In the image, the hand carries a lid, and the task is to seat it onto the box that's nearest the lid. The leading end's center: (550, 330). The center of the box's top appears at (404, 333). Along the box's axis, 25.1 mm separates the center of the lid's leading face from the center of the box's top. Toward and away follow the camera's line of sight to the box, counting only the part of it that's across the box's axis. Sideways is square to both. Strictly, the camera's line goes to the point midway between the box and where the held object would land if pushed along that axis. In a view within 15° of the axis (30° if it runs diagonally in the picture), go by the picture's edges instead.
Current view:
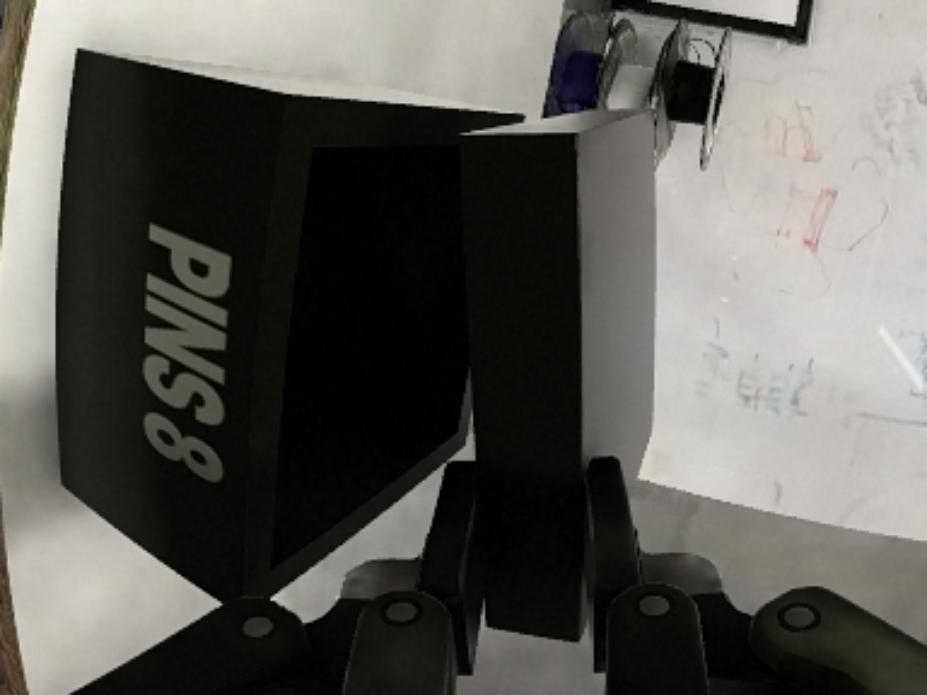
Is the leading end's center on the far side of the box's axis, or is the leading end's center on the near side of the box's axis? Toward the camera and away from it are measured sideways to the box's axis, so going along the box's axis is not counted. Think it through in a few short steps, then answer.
Leading end at (550, 330), box at (404, 333)
Gap along the axis ≈ 25.1 mm
Pushed straight on, it lands at (455, 302)
Its miss has a component of 38.5 px to the far side
Scale that way ≈ 1.74 px/mm
Offset = 38.5 / 1.74 = 22.1 mm
=> Far side

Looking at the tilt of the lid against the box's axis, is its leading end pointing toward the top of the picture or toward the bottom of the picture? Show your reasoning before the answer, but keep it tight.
Leading end at (550, 330)
10 mm back along its center line: (591, 333)
If it were straight, that would be at (590, 341)
The difference has a component of 8.7 px toward the top of the picture
At about 4.29 px/mm, that's 8.7 / 4.29 = 2.0 mm
Its back end leans asin(2.0 / 10) = 12° that way, so its leading end points toward the bottom of the picture
=> Down

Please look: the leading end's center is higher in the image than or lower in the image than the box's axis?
Higher

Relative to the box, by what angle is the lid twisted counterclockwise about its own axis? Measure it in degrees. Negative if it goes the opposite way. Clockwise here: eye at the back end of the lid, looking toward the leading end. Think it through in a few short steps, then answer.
Across its leading end, its midline runs from (544, 118) to (553, 507)
Matched to the box, that would run from (548, 118) to (549, 514)
So it's rolled about 4° counterclockwise
=> +4

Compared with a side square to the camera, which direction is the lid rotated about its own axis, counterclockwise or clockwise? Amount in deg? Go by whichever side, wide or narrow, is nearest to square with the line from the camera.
20° counterclockwise

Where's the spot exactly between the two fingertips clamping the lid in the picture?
(535, 501)

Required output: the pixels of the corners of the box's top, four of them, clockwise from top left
(287, 91), (525, 112), (465, 446), (243, 621)

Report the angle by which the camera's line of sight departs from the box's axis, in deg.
65

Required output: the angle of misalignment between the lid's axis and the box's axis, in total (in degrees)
12
